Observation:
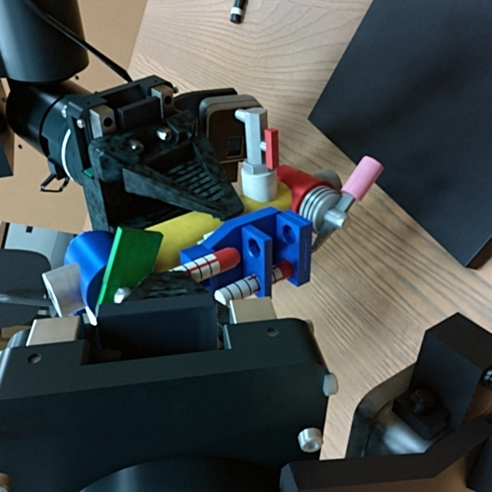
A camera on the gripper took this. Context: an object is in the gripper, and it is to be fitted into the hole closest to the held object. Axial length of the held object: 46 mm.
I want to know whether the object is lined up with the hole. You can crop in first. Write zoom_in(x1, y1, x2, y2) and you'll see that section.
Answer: zoom_in(170, 180, 300, 310)
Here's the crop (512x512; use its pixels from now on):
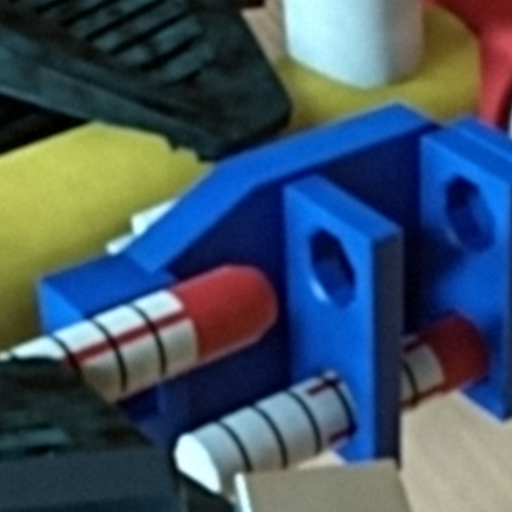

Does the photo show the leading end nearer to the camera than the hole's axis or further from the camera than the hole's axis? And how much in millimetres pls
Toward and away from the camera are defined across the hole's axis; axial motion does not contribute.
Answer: Nearer, 3.0 mm

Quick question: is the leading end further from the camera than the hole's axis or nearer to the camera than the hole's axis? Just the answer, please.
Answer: Nearer

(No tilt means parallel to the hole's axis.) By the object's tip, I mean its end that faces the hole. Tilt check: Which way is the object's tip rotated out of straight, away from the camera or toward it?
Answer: The tip is rotated 3° away from the camera.

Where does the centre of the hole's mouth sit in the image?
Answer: (329, 269)

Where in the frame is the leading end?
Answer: (260, 295)

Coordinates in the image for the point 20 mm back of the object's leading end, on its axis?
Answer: (112, 355)

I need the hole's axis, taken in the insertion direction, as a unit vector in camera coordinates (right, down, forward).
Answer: [0.82, -0.33, 0.47]

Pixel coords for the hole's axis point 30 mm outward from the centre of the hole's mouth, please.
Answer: (110, 357)

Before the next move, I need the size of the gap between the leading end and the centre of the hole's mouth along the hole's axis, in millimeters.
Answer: 11.3 mm

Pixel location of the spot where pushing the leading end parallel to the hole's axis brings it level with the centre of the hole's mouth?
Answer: (340, 263)

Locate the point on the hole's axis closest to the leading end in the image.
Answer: (250, 301)
